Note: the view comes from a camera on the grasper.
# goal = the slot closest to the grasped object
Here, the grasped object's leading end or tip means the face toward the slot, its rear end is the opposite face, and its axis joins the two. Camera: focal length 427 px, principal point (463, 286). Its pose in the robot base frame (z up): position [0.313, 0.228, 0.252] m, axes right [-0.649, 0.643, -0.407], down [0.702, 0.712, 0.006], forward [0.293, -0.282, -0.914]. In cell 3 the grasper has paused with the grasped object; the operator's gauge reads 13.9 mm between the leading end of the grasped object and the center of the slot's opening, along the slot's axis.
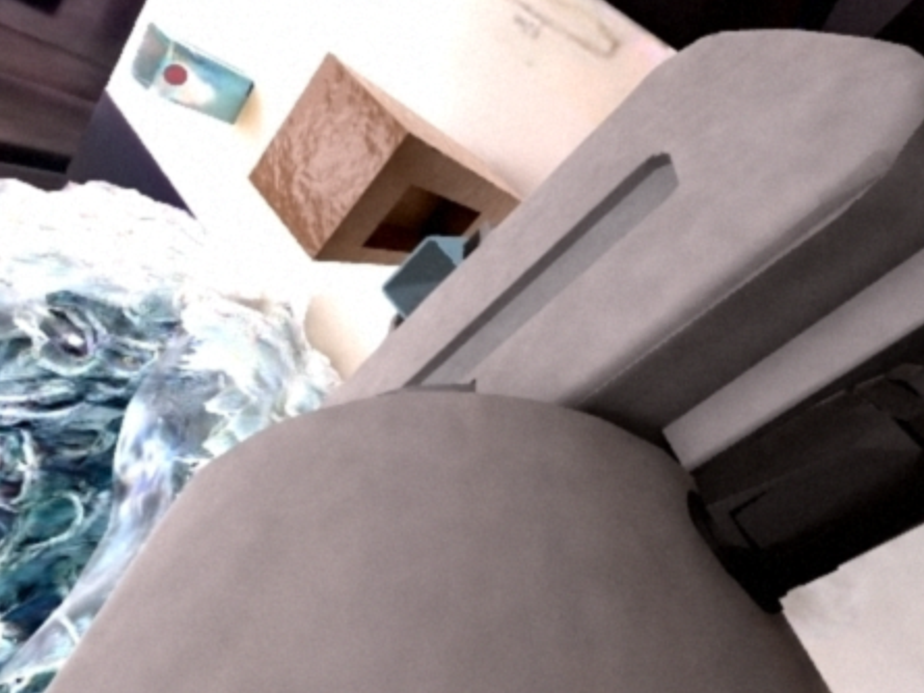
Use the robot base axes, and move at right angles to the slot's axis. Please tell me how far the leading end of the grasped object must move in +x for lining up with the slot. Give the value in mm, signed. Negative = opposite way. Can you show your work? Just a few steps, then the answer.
Move right ≈ 5.7 mm, along [-0.96, 0.00, -0.28]
Move away from the camera ≈ -1.5 mm, along [0.28, 0.00, -0.96]
x: 5.7 × -0.96 + -1.5 × 0.28 = -5.9 mm
Final answer: -5.9
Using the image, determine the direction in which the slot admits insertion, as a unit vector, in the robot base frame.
[0.00, -1.00, 0.00]
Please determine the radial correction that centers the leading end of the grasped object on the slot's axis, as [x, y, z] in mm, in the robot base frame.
[-5.9, 0.0, -0.2]
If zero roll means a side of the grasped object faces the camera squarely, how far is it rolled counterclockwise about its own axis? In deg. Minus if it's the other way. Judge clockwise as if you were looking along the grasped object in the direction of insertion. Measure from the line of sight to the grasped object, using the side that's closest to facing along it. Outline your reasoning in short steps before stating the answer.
Across its leading end, its midline runs from (419, 281) to (464, 235)
Square to the camera, that would run from (416, 280) to (466, 236)
So it's rolled about 18° counterclockwise
Final answer: 18
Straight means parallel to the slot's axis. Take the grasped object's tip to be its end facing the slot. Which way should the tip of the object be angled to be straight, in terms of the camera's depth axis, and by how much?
Away from the camera, 6°
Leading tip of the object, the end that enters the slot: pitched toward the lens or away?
Toward the lens
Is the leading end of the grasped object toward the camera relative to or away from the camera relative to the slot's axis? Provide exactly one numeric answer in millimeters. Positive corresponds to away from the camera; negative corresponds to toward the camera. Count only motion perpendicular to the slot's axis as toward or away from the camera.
1.5
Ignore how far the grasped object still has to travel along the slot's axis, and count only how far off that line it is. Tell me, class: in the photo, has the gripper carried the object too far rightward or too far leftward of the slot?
It has carried it too far leftward.
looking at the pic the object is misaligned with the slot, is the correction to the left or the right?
to the right
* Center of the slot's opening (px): (430, 227)
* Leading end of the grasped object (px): (441, 258)
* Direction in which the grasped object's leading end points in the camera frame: [-0.65, -0.74, 0.17]
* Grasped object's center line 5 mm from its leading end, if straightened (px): (448, 266)
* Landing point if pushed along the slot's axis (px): (421, 237)
